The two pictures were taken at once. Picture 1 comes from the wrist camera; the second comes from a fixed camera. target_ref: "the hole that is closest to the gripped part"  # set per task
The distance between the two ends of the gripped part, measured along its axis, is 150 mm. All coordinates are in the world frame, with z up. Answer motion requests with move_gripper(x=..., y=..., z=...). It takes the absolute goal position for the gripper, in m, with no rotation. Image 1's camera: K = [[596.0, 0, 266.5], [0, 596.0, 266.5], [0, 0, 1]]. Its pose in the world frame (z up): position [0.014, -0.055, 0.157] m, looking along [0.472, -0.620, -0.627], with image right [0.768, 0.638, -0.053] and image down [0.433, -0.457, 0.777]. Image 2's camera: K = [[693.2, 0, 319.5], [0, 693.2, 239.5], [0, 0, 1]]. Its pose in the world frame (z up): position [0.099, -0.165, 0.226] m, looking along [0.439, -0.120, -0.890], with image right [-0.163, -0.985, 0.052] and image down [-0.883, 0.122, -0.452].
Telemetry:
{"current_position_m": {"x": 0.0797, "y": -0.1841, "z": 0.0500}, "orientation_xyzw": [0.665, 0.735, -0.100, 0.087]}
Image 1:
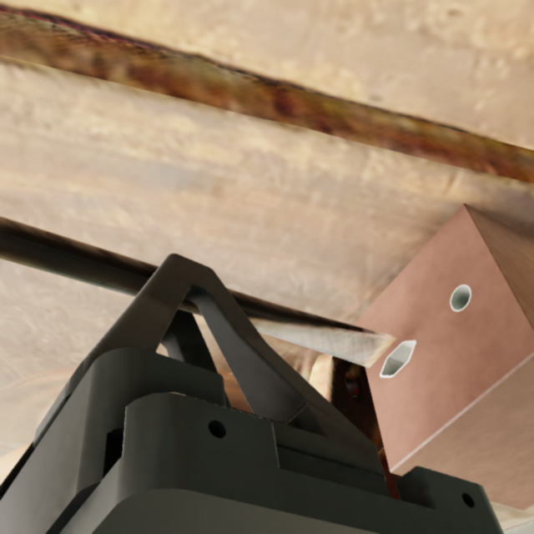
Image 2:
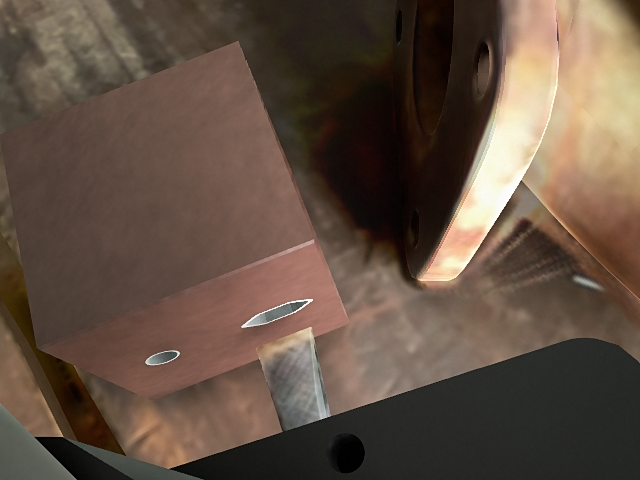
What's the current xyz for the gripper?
{"x": 0.0797, "y": -0.1841, "z": 0.0500}
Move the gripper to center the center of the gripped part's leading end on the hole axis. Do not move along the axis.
move_gripper(x=0.0798, y=-0.1845, z=0.0502)
